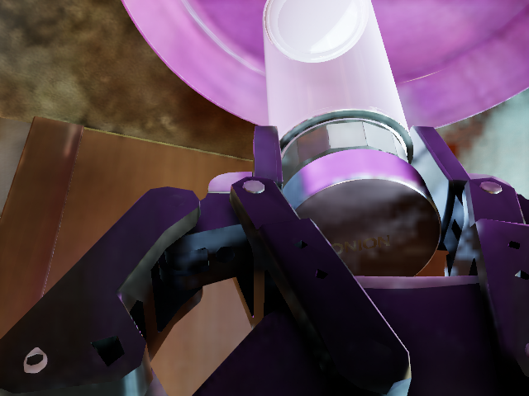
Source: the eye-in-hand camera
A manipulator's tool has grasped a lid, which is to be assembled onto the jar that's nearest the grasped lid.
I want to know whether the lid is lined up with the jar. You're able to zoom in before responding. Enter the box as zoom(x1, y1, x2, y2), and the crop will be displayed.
zoom(200, 50, 450, 300)
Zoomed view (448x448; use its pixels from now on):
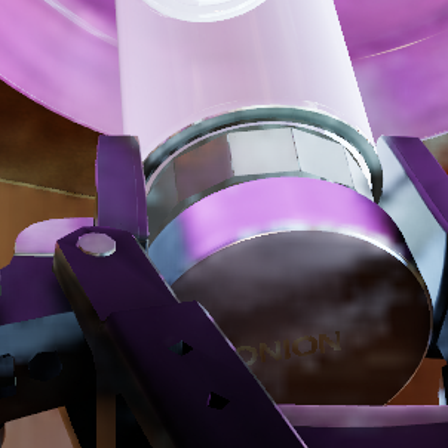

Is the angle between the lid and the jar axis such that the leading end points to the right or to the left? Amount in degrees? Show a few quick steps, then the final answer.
Leading end at (271, 293)
10 mm back along its center line: (282, 335)
If it were straight, that would be at (280, 346)
The difference has a component of 3.7 px to the right
At about 6.78 px/mm, that's 3.7 / 6.78 = 0.5 mm
Its tail end leans asin(0.5 / 10) = 3° that way, so its leading end points to the left
Answer: Left, 3°

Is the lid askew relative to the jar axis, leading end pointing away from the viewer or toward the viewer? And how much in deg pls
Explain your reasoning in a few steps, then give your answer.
Leading end at (271, 293)
10 mm back along its center line: (282, 335)
If it were straight, that would be at (280, 346)
The difference has a component of 8.9 px toward the viewer
At about 3.58 px/mm, that's 8.9 / 3.58 = 2.5 mm
Its tail end leans asin(2.5 / 10) = 14° that way, so its leading end points away from the viewer
Answer: Away, 14°
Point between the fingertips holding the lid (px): (246, 186)
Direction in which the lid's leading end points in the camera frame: [-0.03, -0.61, 0.79]
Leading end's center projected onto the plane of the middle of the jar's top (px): (263, 248)
